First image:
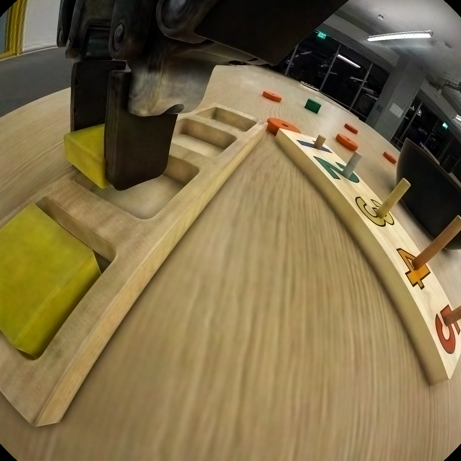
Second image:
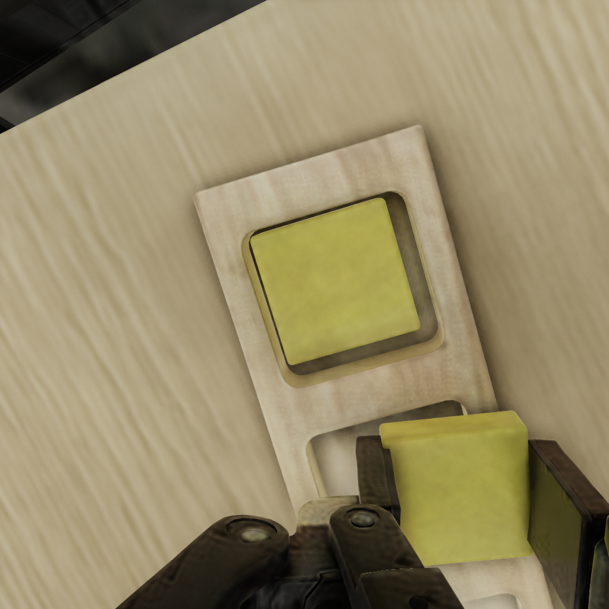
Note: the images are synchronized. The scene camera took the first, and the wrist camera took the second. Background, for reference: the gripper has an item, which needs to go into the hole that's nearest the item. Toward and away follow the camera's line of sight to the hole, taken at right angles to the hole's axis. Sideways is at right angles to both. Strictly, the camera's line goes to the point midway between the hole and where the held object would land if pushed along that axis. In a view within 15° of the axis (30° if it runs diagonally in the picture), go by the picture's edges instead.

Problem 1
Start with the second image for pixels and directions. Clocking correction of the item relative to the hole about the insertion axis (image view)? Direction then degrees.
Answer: CCW 10.1 deg
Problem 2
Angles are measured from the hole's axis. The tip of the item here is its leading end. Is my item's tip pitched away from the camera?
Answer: No.
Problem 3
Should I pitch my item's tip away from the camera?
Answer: Yes.
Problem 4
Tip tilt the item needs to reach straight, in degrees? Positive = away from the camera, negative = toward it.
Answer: +4.2°
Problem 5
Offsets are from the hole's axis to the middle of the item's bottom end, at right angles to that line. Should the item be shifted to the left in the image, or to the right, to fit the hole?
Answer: It should be shifted to the left.
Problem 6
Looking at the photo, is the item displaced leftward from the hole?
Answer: No
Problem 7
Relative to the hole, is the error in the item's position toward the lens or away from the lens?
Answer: Toward the lens
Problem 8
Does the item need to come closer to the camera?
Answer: No.
